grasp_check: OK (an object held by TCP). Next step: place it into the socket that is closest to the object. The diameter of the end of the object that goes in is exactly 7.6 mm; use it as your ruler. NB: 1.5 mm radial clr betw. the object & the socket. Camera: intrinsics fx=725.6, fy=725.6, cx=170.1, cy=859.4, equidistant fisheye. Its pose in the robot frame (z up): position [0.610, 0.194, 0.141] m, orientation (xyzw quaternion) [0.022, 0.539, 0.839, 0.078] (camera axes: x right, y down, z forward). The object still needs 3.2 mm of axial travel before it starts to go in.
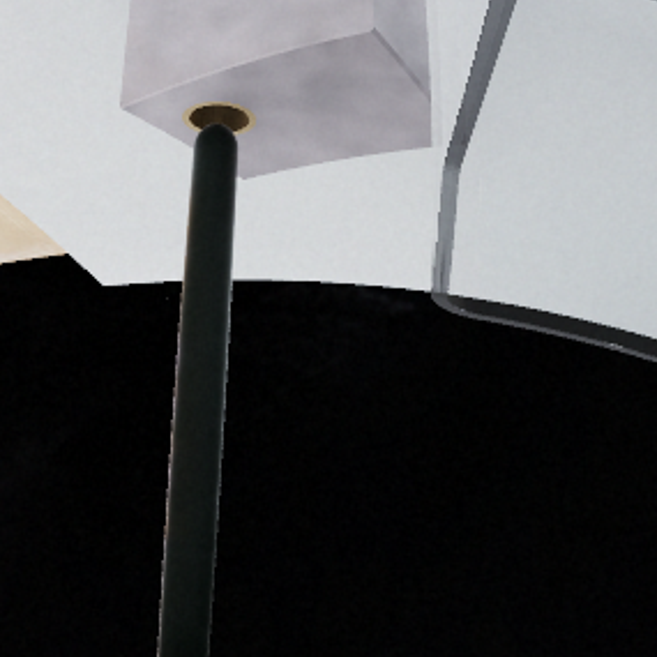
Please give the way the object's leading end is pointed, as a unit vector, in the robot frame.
[0.01, 0.20, -0.98]

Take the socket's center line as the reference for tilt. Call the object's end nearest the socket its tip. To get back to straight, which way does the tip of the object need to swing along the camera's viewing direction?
Toward the camera

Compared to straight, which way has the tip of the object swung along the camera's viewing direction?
Away from the camera

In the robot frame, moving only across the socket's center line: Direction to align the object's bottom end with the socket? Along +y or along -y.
+y

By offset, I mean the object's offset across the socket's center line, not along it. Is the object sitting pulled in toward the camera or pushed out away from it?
Pulled in toward the camera, 2.1 mm.

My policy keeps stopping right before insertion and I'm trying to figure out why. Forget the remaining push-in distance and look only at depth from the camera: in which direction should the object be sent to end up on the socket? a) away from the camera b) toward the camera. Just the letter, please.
a

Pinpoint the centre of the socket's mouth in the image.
[219, 119]

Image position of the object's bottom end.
[217, 126]

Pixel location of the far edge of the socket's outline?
[218, 132]

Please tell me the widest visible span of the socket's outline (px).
60 px

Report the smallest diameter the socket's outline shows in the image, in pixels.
28 px

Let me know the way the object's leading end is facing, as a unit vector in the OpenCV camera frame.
[0.06, -0.97, -0.23]

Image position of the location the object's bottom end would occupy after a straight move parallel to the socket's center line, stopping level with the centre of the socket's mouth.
[217, 113]
